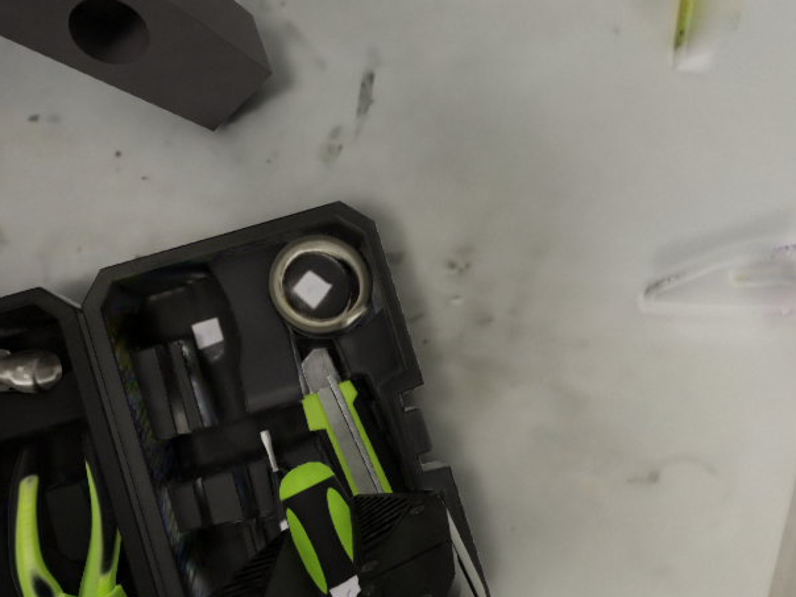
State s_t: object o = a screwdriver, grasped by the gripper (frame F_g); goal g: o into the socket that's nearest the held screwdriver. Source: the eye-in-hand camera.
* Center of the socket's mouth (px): [111, 33]
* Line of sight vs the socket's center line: 45°
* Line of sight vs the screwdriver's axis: 87°
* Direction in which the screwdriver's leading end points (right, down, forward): [-0.43, -0.89, 0.17]
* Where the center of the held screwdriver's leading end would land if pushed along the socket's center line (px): [149, 25]
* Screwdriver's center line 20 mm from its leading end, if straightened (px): [314, 512]
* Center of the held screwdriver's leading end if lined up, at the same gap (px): [261, 479]

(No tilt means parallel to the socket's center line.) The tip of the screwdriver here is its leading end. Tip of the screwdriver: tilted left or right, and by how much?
Left by 4°

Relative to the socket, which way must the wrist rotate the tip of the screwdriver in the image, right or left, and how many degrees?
Right, 4 degrees

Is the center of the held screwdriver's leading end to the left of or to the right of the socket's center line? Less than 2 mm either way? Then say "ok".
Right

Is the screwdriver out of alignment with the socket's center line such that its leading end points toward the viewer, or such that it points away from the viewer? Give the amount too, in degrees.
10° away

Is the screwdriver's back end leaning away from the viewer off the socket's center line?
No
